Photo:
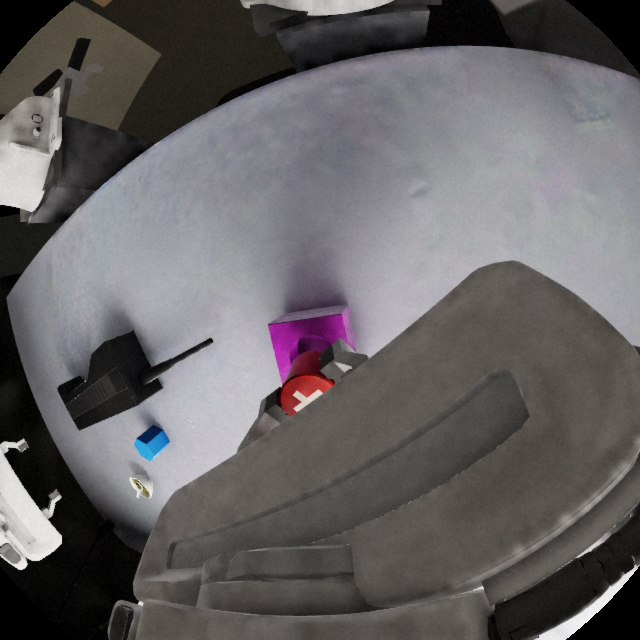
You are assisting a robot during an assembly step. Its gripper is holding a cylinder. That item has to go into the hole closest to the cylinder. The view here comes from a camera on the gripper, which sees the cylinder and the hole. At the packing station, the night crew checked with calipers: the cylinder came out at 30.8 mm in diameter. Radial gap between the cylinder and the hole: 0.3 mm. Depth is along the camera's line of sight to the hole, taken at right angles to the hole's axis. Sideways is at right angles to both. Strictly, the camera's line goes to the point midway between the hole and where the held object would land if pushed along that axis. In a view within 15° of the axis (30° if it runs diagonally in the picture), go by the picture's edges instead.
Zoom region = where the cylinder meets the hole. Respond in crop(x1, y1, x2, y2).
crop(280, 310, 380, 410)
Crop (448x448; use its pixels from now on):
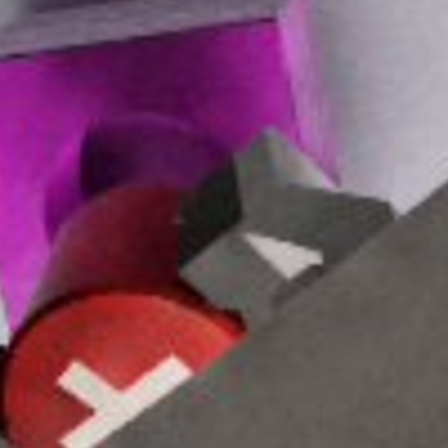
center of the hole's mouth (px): (148, 219)
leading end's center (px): (160, 286)
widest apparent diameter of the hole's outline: 222 px
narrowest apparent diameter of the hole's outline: 199 px
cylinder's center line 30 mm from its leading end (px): (133, 405)
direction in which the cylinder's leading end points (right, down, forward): [0.09, -0.26, 0.96]
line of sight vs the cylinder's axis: 27°
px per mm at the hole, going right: 7.0
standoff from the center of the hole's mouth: 13.1 mm
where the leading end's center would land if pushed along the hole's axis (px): (180, 249)

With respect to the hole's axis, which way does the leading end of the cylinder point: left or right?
left

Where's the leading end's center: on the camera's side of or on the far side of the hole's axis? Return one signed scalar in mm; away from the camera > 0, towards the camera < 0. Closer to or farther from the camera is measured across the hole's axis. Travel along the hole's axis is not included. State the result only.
1.6

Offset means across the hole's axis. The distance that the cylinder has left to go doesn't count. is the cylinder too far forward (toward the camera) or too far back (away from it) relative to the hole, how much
too far back, 1.6 mm
